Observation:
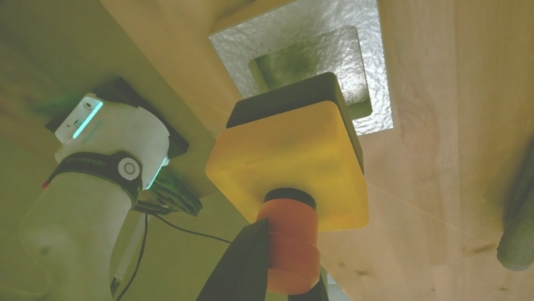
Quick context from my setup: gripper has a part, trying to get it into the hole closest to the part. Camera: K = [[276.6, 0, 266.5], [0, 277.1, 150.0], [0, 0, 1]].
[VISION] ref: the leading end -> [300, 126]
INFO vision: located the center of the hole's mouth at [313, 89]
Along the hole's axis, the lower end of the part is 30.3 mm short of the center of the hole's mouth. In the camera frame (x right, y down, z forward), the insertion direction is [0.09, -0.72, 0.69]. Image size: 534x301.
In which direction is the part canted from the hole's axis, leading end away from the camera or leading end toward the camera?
Away

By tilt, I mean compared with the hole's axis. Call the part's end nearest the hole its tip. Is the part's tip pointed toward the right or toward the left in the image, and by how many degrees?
Toward the right, 6°

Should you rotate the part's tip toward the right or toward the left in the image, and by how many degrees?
Toward the left, 6°

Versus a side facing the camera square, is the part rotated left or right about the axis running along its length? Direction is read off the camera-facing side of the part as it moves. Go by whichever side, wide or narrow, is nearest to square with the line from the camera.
Left

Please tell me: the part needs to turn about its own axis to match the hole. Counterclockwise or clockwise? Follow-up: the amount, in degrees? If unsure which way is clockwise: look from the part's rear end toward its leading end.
Clockwise, 4°

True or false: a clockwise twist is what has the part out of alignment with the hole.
False

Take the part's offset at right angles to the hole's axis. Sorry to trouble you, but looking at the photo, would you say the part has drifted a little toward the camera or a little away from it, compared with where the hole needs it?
away

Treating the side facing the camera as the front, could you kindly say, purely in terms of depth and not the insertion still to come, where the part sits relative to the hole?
Behind it
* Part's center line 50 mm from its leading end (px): [291, 180]
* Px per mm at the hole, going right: 1.3
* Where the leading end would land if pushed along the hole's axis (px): [300, 101]
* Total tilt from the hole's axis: 6°
